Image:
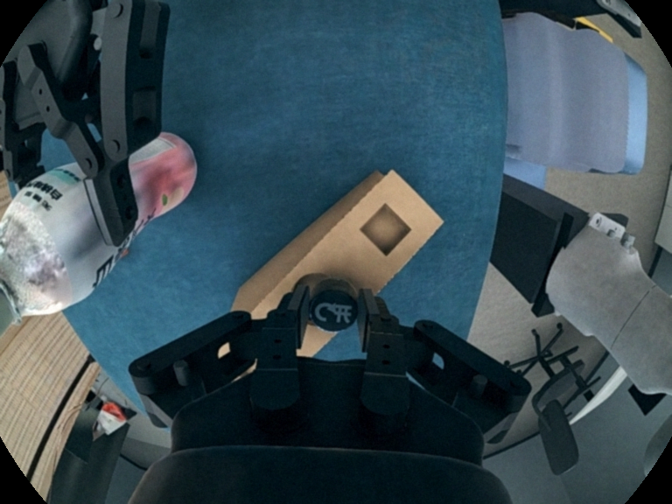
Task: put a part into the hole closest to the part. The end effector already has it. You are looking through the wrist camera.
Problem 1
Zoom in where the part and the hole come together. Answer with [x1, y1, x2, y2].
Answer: [230, 200, 380, 350]
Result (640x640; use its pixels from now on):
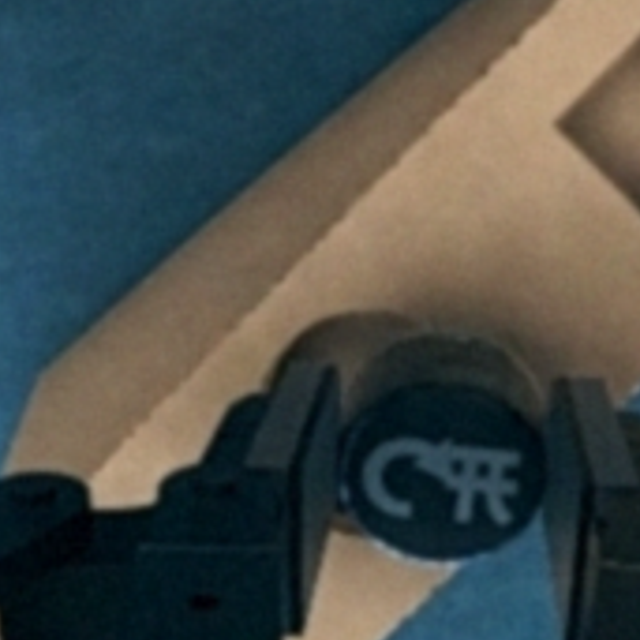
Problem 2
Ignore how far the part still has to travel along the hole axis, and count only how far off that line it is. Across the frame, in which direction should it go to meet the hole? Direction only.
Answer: left
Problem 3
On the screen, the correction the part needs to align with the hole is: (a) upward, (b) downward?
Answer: (b) downward
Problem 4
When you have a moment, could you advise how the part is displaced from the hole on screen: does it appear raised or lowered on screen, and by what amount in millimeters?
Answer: Raised, 2 mm
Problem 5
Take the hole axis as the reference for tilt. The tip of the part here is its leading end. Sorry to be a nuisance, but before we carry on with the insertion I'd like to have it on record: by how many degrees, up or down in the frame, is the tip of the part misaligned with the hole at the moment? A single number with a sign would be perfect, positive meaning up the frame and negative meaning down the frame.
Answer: +17°
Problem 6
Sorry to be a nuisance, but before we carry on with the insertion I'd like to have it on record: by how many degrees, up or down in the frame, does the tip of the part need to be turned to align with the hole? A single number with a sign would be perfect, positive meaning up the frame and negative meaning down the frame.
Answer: -17°
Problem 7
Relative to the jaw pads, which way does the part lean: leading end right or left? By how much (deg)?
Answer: 0°
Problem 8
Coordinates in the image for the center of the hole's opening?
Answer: (370, 425)
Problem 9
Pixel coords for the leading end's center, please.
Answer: (443, 420)
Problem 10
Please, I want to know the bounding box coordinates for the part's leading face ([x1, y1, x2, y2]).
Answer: [342, 326, 544, 507]
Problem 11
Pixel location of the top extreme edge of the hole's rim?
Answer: (369, 309)
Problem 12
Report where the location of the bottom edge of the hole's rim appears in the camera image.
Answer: (371, 537)
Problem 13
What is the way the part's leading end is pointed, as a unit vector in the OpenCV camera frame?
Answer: [0.01, -0.28, 0.96]
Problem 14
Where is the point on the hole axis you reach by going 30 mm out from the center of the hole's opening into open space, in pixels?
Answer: (354, 464)
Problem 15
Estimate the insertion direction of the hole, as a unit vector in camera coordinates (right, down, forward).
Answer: [0.00, 0.01, 1.00]
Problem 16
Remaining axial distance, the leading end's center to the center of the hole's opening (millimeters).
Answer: Unclear when looking along the axis: roughly 0 to 16 mm. A look from the side would settle it.
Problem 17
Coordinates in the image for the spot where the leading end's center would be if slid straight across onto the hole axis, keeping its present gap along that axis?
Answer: (367, 431)
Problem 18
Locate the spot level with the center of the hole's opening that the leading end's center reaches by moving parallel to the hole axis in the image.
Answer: (443, 414)
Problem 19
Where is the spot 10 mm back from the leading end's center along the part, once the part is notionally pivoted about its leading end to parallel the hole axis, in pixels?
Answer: (442, 431)
